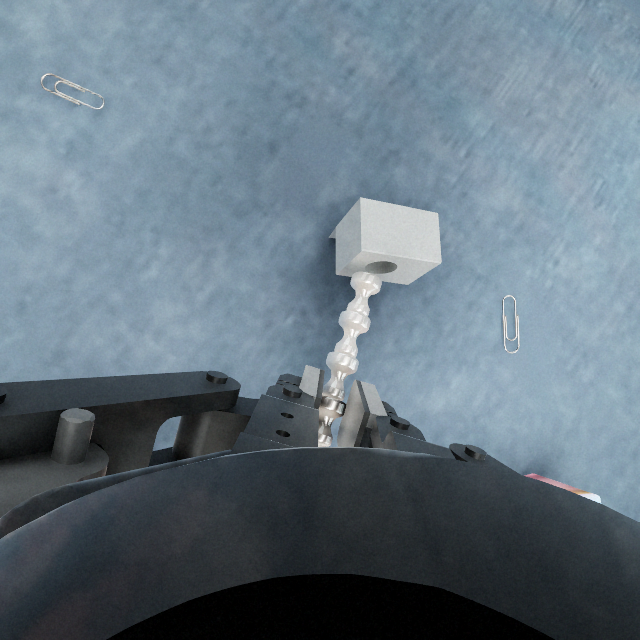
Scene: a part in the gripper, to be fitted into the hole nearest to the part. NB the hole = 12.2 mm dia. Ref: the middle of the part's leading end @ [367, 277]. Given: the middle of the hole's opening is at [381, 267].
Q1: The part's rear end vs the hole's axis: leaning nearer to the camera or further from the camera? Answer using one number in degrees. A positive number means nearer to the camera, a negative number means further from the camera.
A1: 3
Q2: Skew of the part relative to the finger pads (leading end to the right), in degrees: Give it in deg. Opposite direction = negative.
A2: 1
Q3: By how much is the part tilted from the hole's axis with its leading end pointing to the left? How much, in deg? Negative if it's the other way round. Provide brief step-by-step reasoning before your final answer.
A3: Leading end at [367, 277]
50 mm back along its center line: [330, 405]
If it were straight, that would be at [370, 411]
The difference has a component of 39.9 px to the left
At about 2.87 px/mm, that's 39.9 / 2.87 = 13.9 mm
Its rear end leans asin(13.9 / 50) = 16° that way, so its leading end points to the right
So: -16
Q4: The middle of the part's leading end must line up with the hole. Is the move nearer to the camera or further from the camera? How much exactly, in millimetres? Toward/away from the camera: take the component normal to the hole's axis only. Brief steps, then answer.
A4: Leading end at [367, 277], hole at [381, 267]
Gap along the axis ≈ 3.4 mm
Pushed straight in, it lands at [367, 269]
Its miss has a component of 1.1 px further from the camera
Scale that way ≈ 1.02 px/mm
Offset = 1.1 / 1.02 = 1.1 mm
So: Nearer, 1.1 mm
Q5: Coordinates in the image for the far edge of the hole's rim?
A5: [380, 273]
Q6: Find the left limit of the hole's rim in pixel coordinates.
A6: [364, 268]
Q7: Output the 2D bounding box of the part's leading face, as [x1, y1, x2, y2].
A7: [352, 270, 382, 284]
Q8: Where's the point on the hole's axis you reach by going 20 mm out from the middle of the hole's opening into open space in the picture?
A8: [382, 318]
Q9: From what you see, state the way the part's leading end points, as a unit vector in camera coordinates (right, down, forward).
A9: [0.29, -0.91, 0.29]
